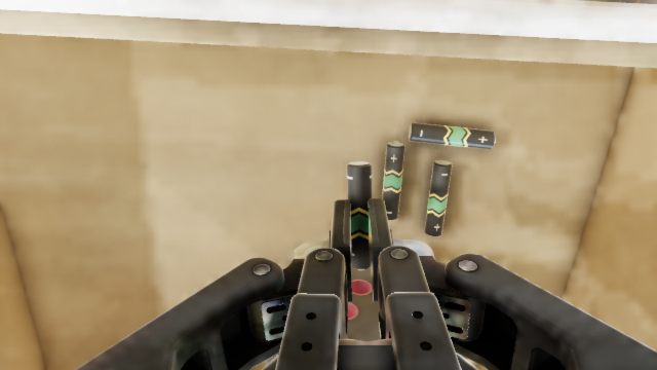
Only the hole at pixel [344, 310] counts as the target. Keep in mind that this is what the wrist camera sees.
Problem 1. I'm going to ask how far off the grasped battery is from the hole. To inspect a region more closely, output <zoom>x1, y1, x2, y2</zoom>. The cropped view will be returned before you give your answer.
<zoom>280, 170, 470, 360</zoom>
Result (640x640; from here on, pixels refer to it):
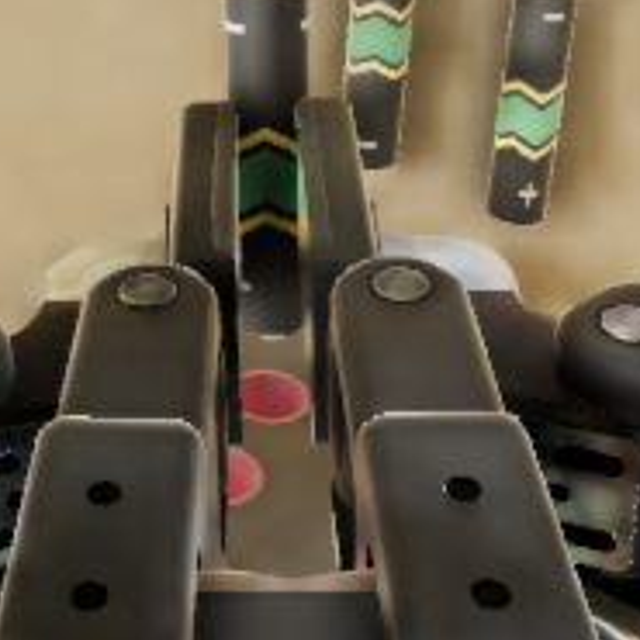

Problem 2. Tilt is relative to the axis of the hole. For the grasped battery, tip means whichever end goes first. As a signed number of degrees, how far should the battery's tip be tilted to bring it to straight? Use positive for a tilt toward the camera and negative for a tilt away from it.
-10°

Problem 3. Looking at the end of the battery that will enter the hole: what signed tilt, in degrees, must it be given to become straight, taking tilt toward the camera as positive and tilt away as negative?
-10°

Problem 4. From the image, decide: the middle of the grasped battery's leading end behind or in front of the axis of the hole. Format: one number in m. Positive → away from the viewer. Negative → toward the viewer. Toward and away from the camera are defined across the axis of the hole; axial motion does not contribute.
-0.0055

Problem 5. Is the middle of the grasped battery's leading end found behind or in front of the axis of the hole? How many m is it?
0.0055 m in front

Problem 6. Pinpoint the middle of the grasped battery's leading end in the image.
(272,333)

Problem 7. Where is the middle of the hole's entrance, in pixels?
(216,474)

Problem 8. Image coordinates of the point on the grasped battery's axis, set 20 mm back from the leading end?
(269,175)

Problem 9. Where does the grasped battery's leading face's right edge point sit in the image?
(308,333)

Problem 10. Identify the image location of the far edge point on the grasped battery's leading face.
(273,319)

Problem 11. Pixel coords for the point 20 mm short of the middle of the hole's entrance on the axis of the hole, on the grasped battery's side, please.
(225,345)

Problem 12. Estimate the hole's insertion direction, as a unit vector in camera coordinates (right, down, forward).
[-0.04, 0.92, 0.38]

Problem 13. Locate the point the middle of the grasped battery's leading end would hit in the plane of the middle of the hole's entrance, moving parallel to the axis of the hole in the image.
(258,506)

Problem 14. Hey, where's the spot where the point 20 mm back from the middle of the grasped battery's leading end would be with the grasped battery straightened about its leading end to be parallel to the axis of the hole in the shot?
(285,186)
